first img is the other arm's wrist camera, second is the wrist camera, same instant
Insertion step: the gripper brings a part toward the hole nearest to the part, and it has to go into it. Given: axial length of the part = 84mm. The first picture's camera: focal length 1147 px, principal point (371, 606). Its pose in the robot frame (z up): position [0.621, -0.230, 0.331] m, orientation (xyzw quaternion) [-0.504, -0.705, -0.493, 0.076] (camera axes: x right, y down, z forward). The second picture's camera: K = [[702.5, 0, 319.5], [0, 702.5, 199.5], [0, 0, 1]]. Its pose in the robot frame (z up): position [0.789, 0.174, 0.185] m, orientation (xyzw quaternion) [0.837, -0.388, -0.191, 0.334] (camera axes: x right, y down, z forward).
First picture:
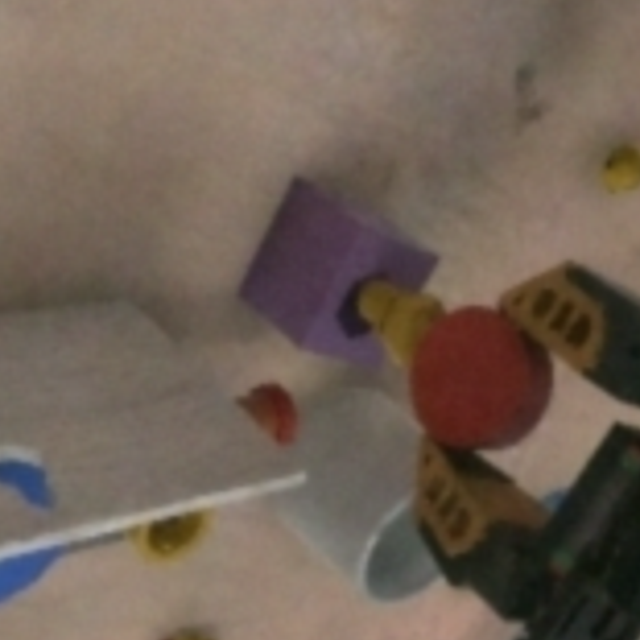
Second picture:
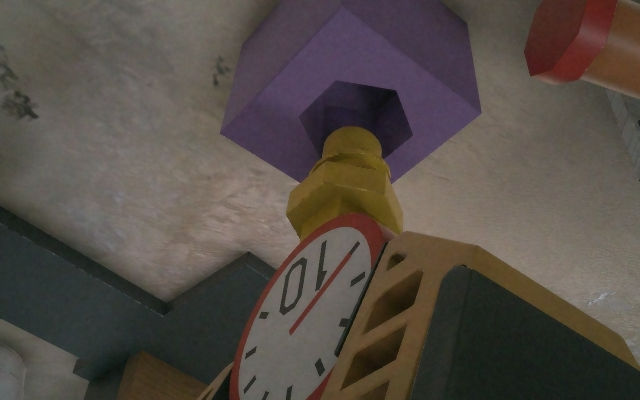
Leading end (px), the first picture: (371, 296)

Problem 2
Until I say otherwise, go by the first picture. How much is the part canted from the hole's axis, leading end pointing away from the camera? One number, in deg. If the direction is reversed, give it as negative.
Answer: -3

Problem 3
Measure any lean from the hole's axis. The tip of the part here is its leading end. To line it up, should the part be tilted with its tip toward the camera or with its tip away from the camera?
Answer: Tilt it 3° with its tip away from the camera.
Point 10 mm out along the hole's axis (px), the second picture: (355, 151)

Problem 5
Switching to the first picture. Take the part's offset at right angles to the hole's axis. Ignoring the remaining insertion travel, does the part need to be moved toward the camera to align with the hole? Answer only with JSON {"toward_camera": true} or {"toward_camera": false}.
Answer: {"toward_camera": false}
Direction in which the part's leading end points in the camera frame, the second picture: [0.10, -0.69, 0.72]
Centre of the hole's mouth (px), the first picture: (367, 305)
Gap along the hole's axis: 2.0 mm
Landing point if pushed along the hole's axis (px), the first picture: (368, 294)
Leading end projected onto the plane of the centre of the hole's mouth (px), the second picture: (353, 140)
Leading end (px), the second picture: (353, 145)
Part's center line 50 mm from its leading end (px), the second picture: (336, 297)
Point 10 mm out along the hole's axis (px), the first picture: (383, 318)
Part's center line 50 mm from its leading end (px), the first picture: (462, 365)
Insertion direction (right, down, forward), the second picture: [0.06, -0.71, 0.70]
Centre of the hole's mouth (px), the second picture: (356, 125)
